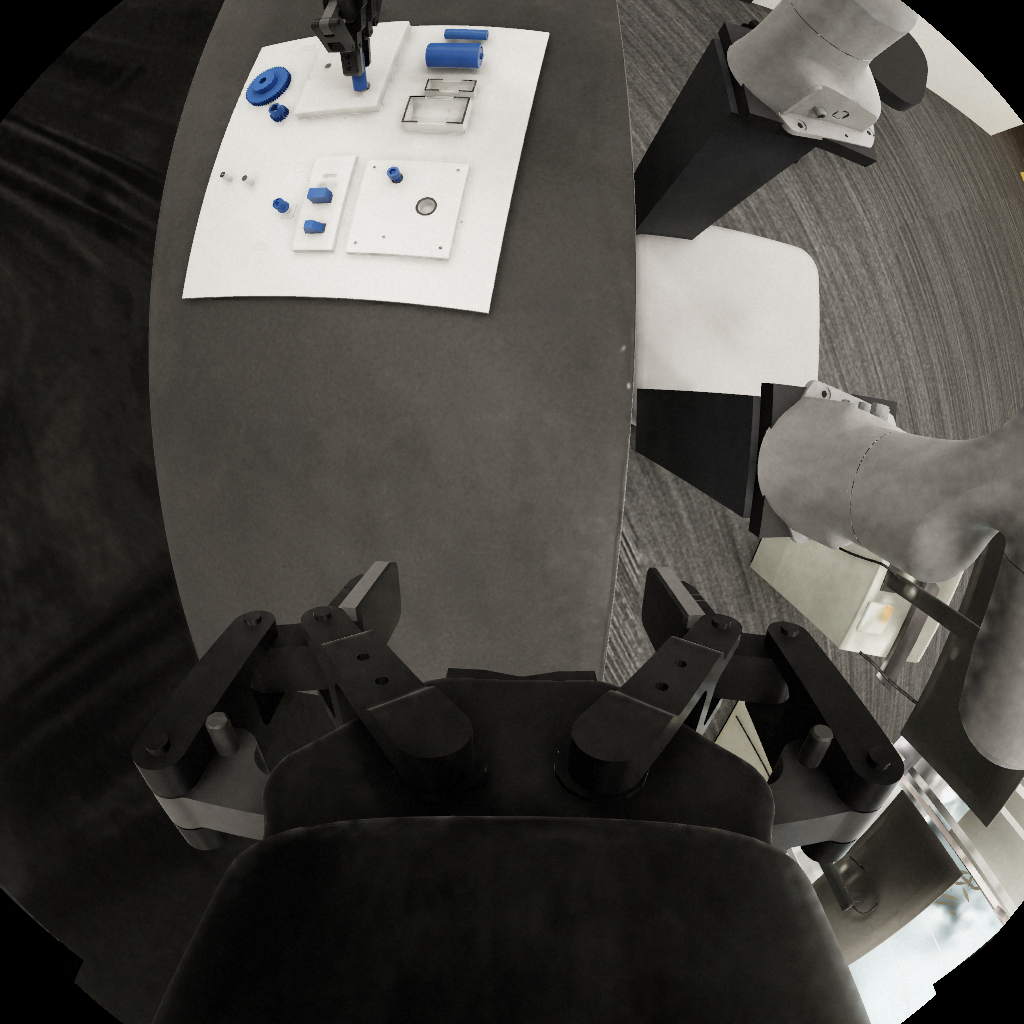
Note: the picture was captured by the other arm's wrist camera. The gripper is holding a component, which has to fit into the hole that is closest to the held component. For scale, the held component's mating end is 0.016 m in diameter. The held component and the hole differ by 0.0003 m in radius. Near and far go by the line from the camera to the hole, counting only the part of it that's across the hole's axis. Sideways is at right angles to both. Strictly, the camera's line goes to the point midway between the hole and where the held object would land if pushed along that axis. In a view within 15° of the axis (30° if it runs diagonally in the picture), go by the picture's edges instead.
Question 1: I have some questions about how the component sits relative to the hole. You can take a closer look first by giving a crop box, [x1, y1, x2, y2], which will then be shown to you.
[300, 40, 400, 140]
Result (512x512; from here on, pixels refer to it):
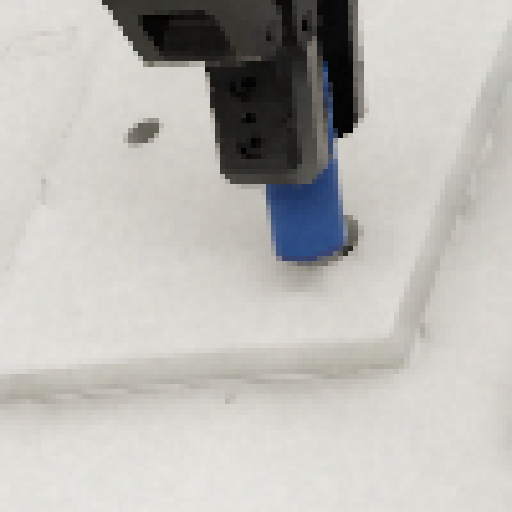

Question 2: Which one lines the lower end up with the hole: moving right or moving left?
right

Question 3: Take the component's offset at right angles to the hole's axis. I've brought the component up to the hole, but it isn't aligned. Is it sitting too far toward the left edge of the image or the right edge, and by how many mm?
The left edge, 3.1 mm

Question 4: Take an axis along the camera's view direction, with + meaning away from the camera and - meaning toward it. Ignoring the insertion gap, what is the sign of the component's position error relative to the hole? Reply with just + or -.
-

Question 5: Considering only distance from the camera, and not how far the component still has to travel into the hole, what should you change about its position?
Move it farther from the camera

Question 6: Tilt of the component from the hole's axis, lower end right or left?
left

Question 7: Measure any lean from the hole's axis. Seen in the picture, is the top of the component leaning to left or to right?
right

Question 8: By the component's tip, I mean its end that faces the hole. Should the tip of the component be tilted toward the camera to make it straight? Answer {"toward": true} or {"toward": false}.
{"toward": false}

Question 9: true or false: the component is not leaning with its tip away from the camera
true
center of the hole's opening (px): (323, 240)
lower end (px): (310, 246)
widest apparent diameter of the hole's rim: 77 px
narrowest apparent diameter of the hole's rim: 47 px
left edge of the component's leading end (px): (275, 257)
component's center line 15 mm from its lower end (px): (303, 196)
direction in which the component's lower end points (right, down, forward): [-0.14, 0.05, 0.99]
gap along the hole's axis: 5.9 mm
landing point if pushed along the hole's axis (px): (319, 260)
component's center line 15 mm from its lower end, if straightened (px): (289, 211)
